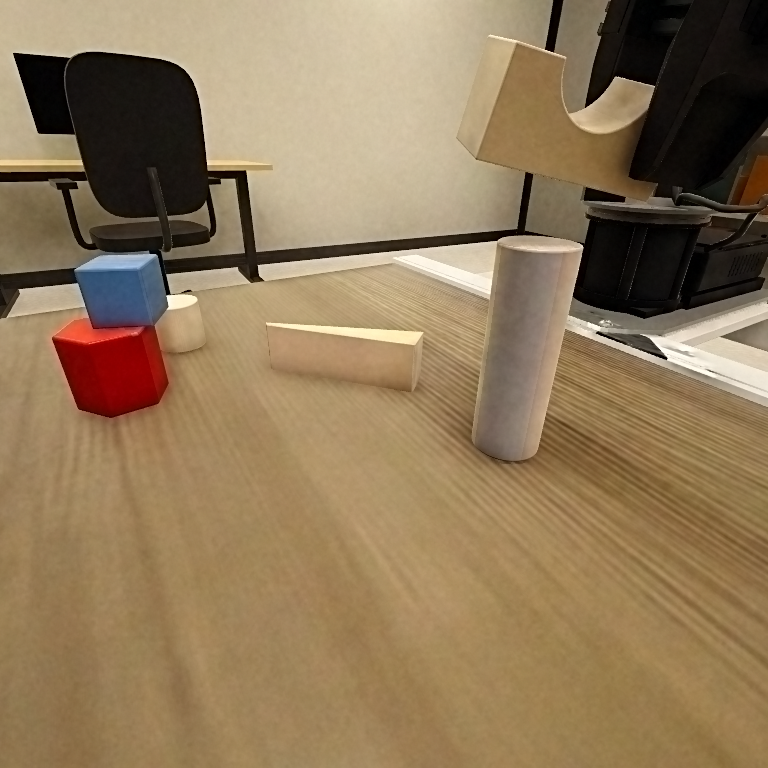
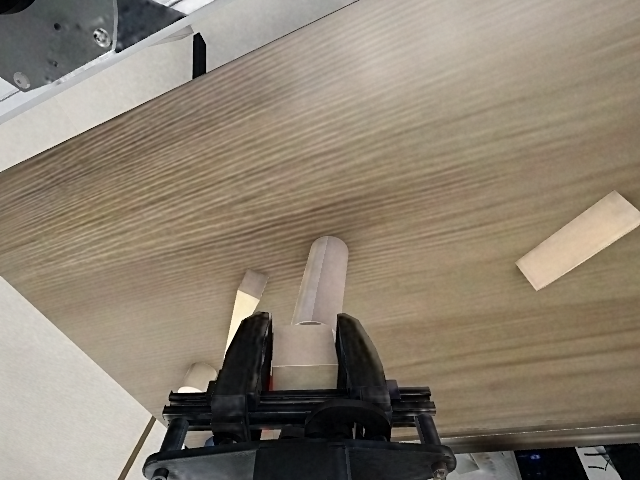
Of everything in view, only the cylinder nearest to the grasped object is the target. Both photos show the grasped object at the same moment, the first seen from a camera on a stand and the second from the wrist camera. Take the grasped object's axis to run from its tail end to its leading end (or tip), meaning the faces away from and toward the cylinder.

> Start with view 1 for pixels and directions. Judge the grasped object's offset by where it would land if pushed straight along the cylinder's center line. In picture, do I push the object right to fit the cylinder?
Yes

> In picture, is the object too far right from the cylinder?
No

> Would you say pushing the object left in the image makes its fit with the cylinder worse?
Yes

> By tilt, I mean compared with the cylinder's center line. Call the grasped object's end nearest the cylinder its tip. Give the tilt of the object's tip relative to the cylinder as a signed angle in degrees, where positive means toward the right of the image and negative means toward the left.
-15°

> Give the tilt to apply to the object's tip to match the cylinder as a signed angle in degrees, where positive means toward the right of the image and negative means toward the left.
+15°

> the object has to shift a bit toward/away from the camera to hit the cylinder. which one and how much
toward, 3 mm

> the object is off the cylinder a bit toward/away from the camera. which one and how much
away, 3 mm

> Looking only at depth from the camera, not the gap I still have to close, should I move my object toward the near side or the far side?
Toward the near side.

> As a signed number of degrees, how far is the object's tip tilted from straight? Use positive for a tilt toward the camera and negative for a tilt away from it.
-7°
